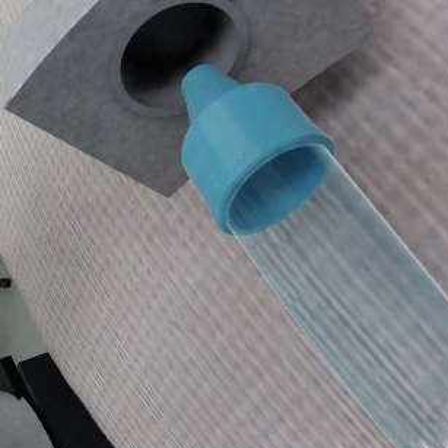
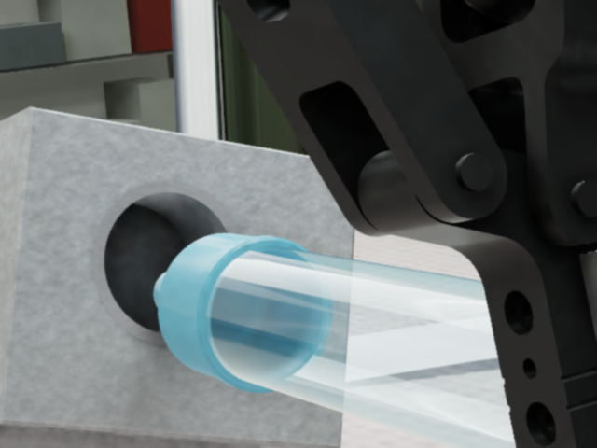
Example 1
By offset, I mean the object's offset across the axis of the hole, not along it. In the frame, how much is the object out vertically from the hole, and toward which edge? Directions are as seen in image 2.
7.3 mm, toward the bottom edge
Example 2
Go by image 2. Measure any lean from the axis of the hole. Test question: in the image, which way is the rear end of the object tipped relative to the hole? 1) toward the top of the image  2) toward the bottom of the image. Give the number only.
2
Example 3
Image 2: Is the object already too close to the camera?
Yes
